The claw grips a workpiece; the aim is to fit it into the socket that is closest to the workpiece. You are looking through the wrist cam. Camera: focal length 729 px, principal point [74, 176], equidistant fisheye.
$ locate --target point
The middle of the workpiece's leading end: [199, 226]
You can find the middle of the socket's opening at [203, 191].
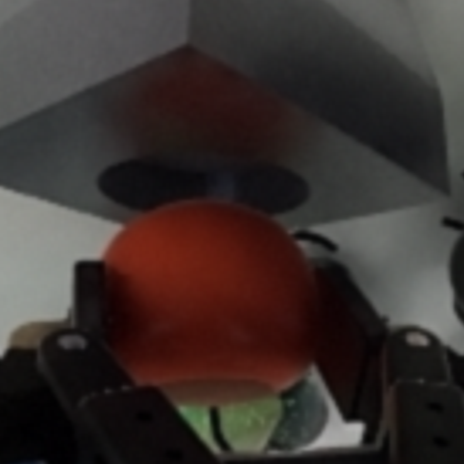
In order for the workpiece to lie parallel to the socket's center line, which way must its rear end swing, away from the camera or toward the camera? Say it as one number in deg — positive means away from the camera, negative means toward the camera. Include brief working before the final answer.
If it were straight, the workpiece would be seen about 75° from end-on
It's seen about 64° from end-on
Its rear end leans 75 - 64 = 11° toward the camera, so its leading end points away from the camera
Final answer: 11
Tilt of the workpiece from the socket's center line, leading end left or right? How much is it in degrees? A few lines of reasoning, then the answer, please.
Leading end at [199, 226]
30 mm back along its center line: [203, 338]
If it were straight, that would be at [192, 343]
The difference has a component of 11.4 px right
At about 4.1 px/mm, that's 11.4 / 4.1 = 2.8 mm
Its rear end leans asin(2.8 / 30) = 5° that way, so its leading end points left
Final answer: 5 deg left
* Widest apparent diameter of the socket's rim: 214 px
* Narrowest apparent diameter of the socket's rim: 68 px
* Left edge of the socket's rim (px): [96, 186]
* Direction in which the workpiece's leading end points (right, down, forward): [0.03, -0.86, 0.50]
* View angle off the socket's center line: 72 deg
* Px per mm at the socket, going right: 3.8
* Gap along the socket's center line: 9.5 mm
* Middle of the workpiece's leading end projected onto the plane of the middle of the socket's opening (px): [200, 191]
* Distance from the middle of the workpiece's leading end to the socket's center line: 0.7 mm
